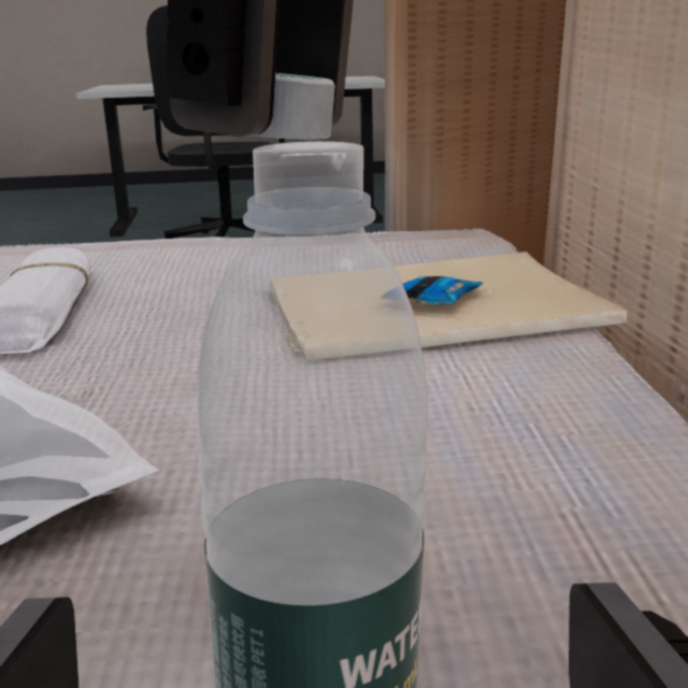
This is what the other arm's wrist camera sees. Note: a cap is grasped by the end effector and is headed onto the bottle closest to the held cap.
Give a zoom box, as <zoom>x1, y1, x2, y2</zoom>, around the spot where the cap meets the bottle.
<zoom>90, 0, 420, 330</zoom>
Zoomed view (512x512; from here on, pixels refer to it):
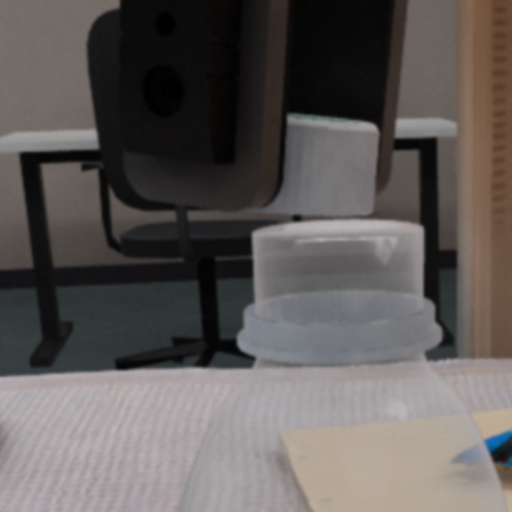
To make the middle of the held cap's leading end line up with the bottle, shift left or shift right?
right
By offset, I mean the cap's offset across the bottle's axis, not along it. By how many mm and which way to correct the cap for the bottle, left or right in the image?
9.8 mm right
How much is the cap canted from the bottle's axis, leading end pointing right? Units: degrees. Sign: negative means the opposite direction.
-6.6
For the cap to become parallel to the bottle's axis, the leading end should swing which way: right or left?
right
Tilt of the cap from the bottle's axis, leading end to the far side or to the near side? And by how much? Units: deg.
0.9° to the near side
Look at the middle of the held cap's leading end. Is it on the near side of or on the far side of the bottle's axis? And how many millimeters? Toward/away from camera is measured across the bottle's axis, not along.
4.1 mm to the far side
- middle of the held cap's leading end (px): (272, 203)
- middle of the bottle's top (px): (338, 229)
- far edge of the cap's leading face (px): (273, 195)
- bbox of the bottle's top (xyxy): [252, 219, 424, 241]
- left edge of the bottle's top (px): (251, 233)
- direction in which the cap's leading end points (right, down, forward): [-0.09, 0.94, 0.33]
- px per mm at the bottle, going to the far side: 0.8
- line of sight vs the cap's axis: 85.0°
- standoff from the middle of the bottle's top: 3.8 mm
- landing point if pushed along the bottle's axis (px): (273, 228)
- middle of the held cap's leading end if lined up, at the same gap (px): (337, 204)
